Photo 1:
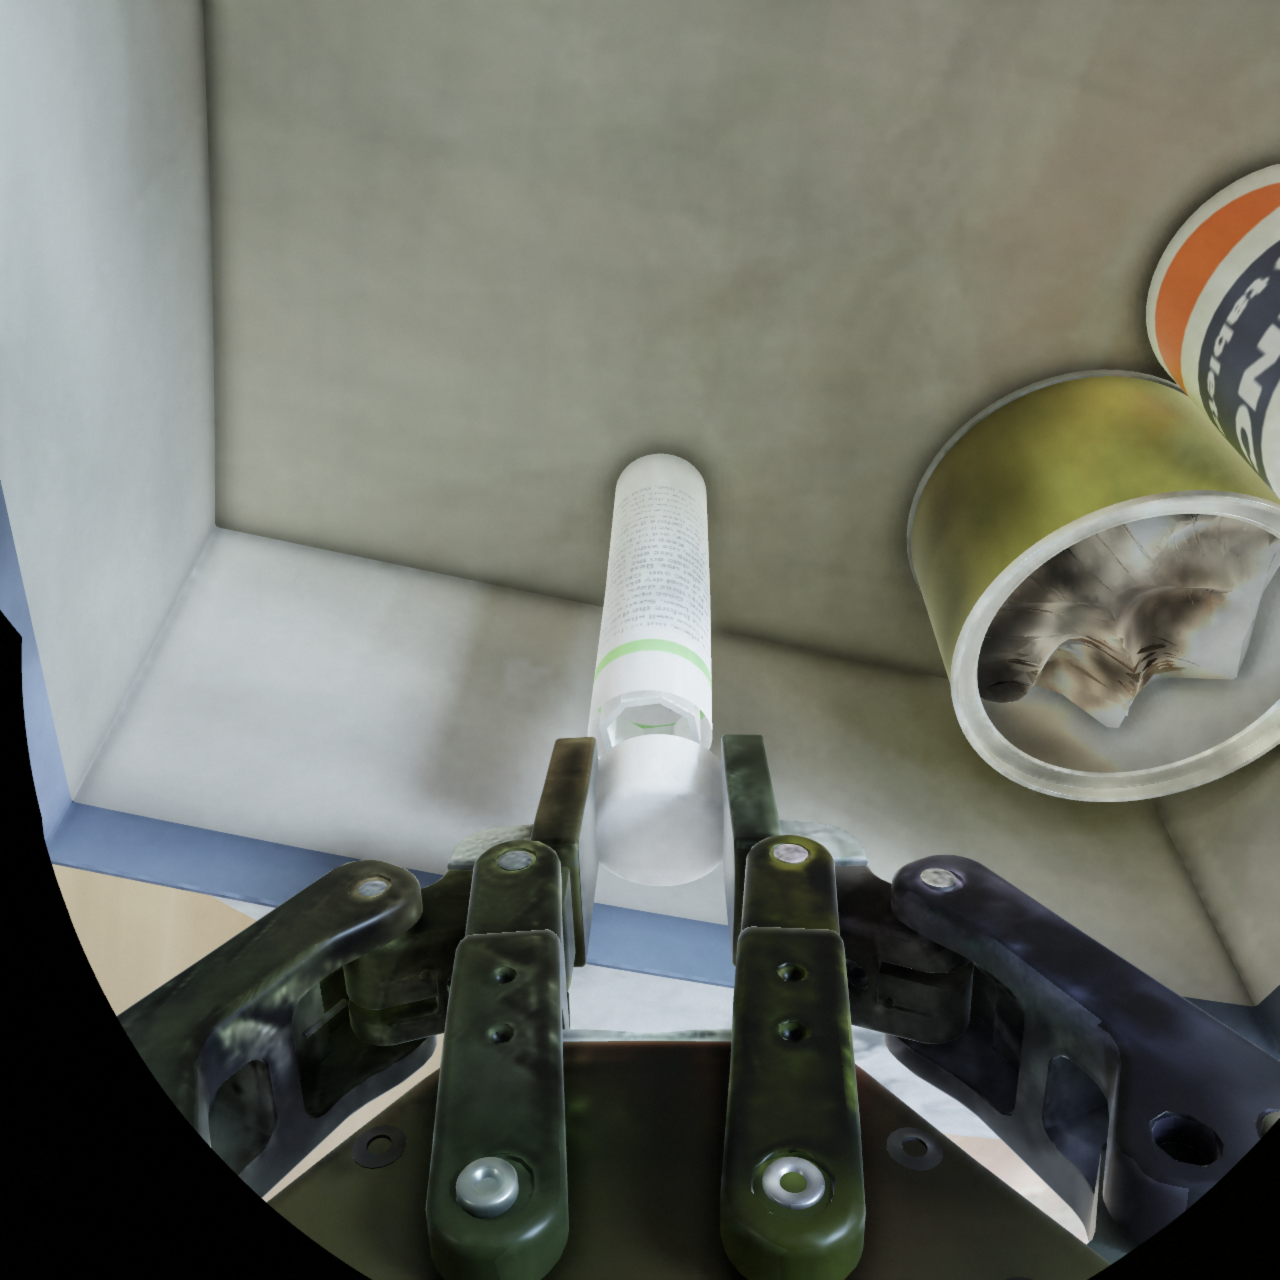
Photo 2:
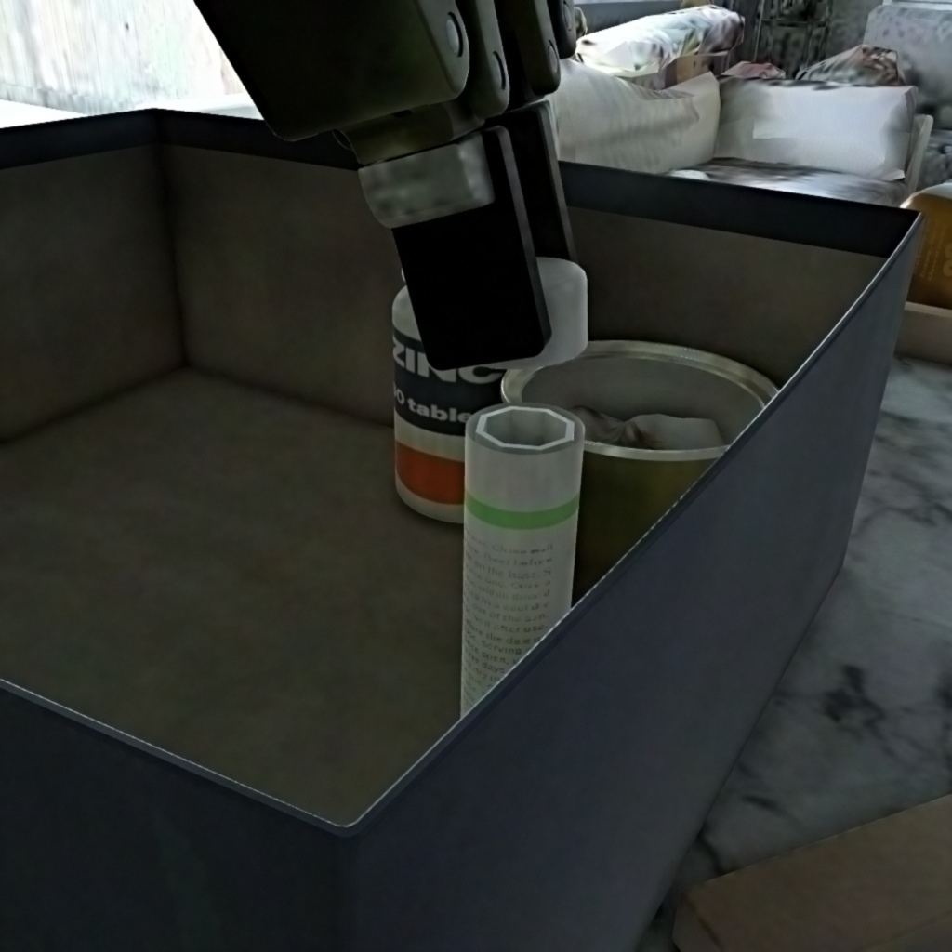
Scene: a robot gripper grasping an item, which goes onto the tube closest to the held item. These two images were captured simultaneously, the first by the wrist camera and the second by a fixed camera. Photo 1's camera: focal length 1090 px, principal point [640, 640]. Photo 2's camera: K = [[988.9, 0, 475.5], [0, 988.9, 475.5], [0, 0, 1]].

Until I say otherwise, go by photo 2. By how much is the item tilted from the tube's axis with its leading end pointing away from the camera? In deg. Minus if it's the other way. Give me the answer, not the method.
-0.5
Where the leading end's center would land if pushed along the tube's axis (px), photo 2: [520, 420]
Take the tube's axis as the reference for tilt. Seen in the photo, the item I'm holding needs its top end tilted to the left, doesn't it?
No
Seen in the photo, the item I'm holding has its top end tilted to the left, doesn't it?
Yes
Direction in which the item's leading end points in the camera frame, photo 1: [0.04, -0.53, 0.85]
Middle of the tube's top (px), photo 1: [649, 736]
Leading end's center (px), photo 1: [660, 786]
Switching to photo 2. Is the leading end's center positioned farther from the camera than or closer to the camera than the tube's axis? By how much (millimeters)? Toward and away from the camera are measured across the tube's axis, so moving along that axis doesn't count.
Farther, 2.7 mm
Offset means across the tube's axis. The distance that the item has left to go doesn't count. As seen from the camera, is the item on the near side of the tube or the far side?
far
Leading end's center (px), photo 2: [523, 345]
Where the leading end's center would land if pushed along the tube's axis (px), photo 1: [661, 729]
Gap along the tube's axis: 15.3 mm
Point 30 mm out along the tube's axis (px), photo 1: [645, 854]
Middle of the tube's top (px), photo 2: [525, 426]
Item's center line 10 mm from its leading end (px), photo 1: [659, 824]
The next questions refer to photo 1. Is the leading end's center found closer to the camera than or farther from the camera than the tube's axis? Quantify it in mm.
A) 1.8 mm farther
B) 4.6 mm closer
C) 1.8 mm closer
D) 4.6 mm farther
C
